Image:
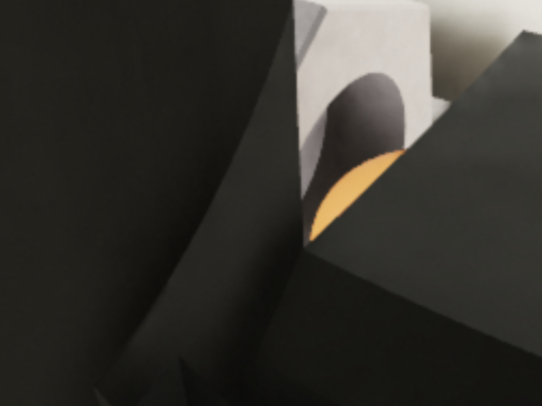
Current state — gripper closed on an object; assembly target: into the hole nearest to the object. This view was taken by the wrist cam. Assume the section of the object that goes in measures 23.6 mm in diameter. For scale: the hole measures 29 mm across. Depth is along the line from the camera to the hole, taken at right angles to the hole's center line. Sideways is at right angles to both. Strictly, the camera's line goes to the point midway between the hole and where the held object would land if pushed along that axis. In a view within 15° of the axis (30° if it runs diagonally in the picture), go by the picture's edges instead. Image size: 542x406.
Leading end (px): (325, 216)
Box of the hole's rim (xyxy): [273, 72, 405, 302]
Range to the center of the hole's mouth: 9.8 cm
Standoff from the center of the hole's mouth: 4.7 mm
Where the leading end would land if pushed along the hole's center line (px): (287, 200)

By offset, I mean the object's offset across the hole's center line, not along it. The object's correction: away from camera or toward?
Away from the camera.

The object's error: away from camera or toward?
Toward the camera.
